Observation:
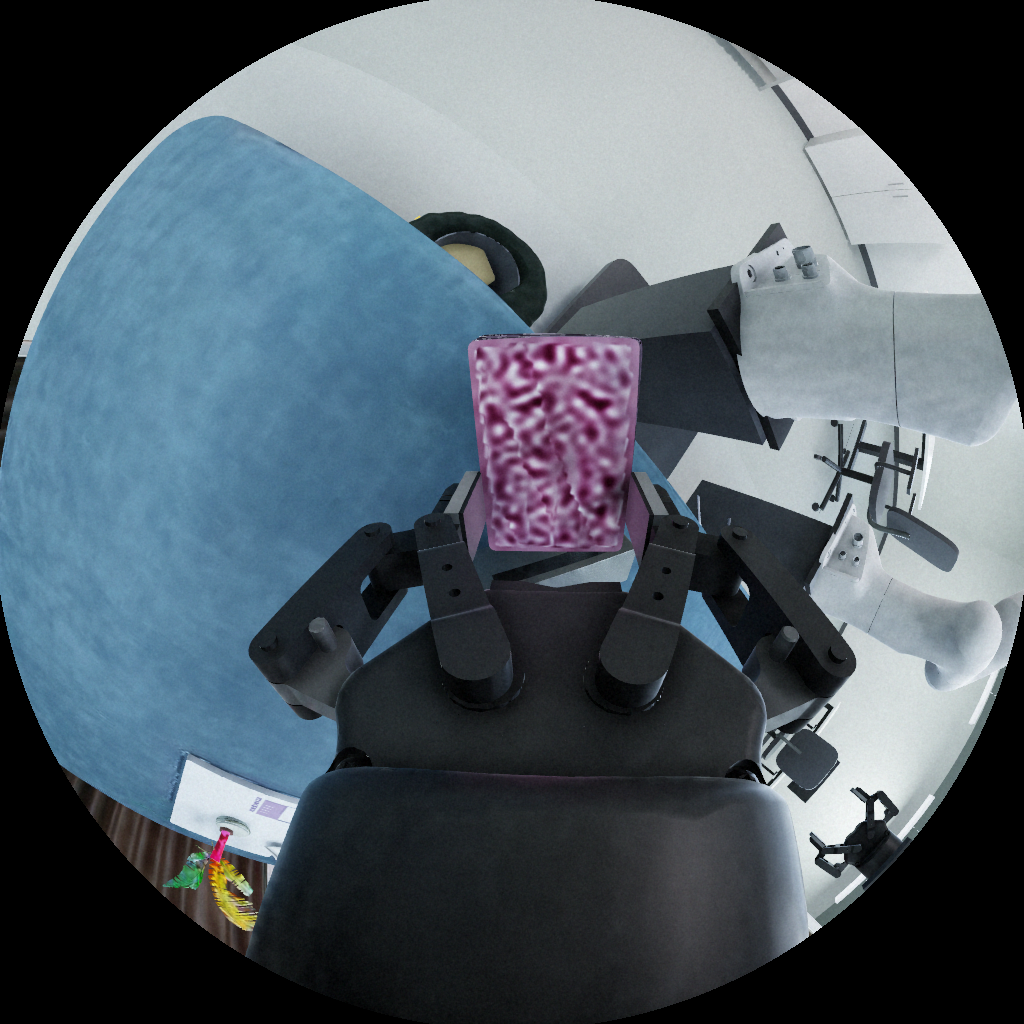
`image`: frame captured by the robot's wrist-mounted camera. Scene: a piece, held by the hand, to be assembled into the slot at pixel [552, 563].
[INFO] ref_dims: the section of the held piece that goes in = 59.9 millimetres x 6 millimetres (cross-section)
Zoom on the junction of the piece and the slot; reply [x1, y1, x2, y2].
[370, 280, 800, 710]
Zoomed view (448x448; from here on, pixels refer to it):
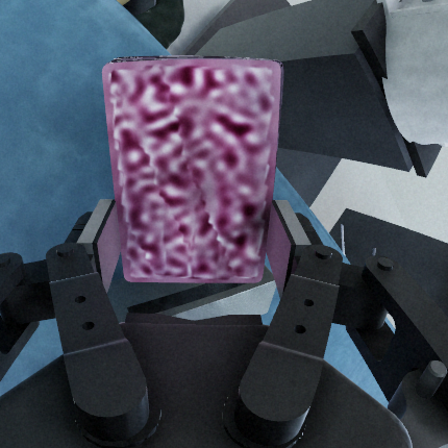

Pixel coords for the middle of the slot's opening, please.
(190, 295)

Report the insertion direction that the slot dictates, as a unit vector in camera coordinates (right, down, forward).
[0.00, 0.78, 0.63]

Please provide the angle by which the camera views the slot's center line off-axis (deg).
43

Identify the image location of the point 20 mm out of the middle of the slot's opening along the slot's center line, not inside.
(194, 263)

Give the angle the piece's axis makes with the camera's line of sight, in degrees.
52

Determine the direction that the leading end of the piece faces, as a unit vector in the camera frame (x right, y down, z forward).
[0.05, 0.85, 0.53]

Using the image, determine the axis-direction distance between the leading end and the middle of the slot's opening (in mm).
16

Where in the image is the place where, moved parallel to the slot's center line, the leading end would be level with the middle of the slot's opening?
(189, 303)

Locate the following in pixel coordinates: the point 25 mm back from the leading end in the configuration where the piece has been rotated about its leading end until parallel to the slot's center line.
(198, 233)

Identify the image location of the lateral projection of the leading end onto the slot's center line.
(193, 270)

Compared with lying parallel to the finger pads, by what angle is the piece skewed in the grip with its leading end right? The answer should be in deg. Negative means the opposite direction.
-1

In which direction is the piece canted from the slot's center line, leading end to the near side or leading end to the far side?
near side

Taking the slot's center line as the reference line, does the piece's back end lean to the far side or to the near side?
far side

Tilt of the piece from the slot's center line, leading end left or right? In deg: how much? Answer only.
4 degrees right

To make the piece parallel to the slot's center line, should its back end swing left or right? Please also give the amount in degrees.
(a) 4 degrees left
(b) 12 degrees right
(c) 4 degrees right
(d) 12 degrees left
c

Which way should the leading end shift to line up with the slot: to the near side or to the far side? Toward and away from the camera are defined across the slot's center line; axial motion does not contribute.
far side

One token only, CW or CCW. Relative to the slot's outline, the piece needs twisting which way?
CCW

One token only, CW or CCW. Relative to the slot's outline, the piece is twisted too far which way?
CW
